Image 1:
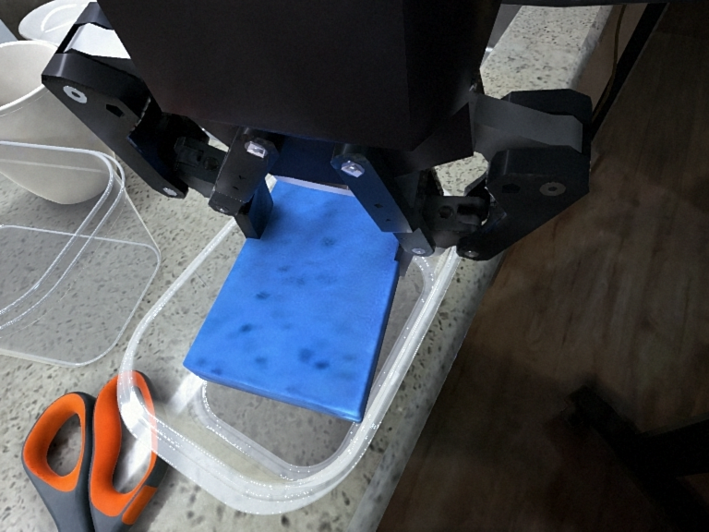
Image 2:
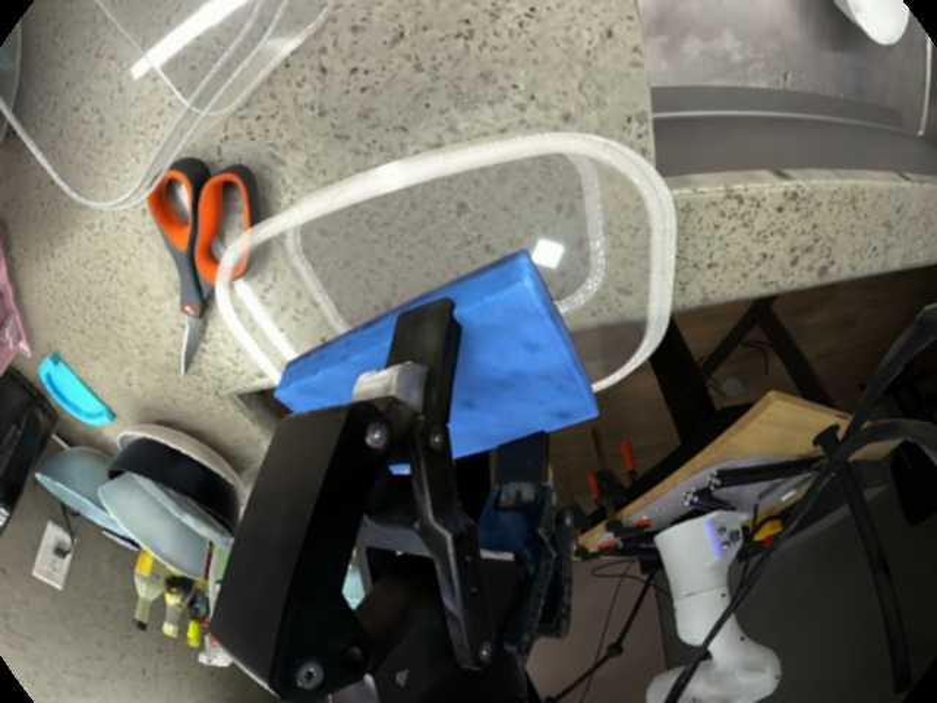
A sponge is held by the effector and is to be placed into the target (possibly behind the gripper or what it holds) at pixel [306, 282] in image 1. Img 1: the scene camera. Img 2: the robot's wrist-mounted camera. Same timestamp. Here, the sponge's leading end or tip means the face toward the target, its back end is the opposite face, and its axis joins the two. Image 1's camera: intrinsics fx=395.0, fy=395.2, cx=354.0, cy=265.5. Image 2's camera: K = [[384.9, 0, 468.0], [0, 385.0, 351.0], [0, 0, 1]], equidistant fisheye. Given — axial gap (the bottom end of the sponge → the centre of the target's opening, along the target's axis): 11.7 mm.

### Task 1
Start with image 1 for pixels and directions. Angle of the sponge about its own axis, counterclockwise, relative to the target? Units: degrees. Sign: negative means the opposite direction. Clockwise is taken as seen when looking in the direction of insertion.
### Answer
14
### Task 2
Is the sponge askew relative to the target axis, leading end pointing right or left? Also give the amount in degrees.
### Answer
0°
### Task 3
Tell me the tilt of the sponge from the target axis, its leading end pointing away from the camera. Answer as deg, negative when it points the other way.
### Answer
1
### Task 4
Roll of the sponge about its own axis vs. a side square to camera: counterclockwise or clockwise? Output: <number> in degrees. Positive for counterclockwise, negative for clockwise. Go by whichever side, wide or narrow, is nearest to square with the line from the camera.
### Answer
-32
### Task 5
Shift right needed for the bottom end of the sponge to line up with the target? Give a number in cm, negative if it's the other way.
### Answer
-0.53
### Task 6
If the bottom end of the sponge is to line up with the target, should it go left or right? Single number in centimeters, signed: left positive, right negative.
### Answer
0.53
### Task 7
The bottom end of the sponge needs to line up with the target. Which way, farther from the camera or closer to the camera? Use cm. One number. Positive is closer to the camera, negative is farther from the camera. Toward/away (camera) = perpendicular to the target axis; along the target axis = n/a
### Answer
-1.25
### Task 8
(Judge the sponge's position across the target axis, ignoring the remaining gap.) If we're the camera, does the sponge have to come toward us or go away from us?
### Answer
away from us
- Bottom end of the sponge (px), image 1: x=319, y=287
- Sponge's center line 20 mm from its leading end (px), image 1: x=313, y=265
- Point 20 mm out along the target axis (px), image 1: x=299, y=260
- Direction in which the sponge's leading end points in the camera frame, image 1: [0.06, 0.54, 0.84]
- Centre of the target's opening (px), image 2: x=439, y=326
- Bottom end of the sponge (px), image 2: x=436, y=370
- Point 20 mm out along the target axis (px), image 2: x=436, y=362
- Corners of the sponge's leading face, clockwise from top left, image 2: x=286, y=361, x=526, y=244, x=590, y=378, x=386, y=443
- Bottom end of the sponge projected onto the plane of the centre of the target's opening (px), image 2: x=438, y=350
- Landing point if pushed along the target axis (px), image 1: x=322, y=299
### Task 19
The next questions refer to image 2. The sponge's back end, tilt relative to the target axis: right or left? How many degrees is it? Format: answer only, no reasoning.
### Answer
0°
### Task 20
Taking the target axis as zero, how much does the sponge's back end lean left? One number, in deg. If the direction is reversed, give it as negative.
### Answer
0
